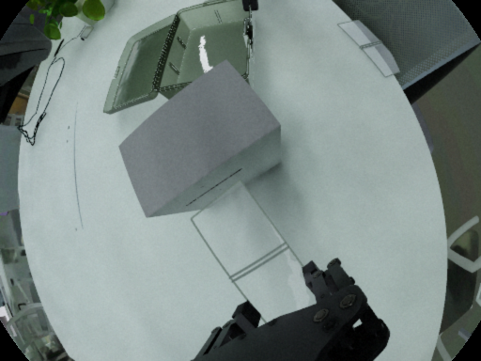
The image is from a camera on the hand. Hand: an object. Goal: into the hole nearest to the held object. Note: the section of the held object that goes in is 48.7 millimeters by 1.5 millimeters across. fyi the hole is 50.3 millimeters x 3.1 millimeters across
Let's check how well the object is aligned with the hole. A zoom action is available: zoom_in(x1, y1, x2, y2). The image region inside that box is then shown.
zoom_in(110, 120, 340, 350)
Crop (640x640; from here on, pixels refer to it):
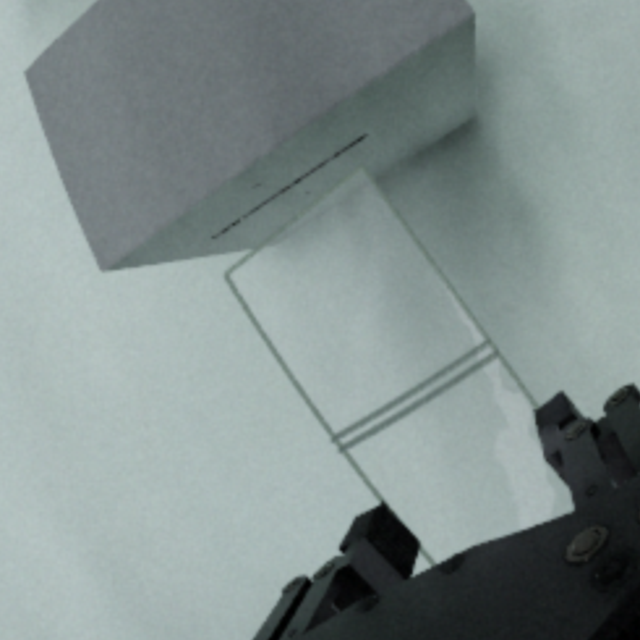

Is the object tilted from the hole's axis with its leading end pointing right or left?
left

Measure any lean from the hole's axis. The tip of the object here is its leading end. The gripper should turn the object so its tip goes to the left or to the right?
So the tip goes to the right.
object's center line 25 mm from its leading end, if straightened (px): (339, 306)
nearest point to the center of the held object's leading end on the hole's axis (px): (300, 214)

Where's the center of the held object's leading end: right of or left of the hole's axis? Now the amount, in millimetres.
4 mm left
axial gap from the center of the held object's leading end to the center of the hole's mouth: 8 mm

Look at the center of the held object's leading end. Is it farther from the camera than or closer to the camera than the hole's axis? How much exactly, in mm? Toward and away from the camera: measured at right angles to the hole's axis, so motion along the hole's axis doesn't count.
Unclear from this view: probably between 7 mm closer and 6 mm farther. I'd look again from closer, or from another side.

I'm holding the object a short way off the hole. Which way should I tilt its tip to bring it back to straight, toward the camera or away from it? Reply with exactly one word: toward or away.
toward
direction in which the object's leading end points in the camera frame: [-0.57, -0.78, 0.24]
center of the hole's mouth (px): (285, 189)
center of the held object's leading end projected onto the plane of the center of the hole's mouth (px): (274, 196)
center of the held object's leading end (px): (288, 221)
